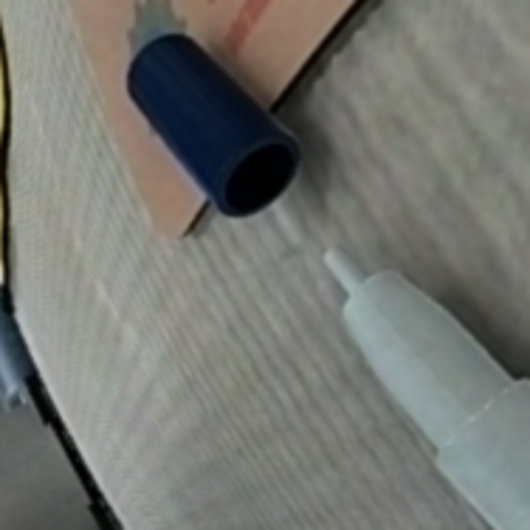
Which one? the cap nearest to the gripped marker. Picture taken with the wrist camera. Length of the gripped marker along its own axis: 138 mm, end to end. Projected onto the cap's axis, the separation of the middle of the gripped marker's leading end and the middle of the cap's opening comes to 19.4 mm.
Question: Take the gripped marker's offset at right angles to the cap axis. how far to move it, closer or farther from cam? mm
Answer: farther, 6 mm
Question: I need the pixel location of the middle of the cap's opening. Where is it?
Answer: (259, 177)
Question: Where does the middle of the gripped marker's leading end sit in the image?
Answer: (333, 252)
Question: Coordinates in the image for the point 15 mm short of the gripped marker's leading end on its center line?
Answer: (413, 344)
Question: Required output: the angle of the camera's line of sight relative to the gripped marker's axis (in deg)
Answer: 65
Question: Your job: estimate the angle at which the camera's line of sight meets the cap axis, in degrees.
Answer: 54
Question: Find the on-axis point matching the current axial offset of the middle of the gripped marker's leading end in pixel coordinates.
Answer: (344, 268)
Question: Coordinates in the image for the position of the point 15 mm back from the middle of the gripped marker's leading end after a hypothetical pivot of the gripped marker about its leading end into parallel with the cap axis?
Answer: (417, 339)
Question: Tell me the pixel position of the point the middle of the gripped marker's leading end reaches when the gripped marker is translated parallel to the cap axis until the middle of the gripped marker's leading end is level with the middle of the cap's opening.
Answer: (245, 158)
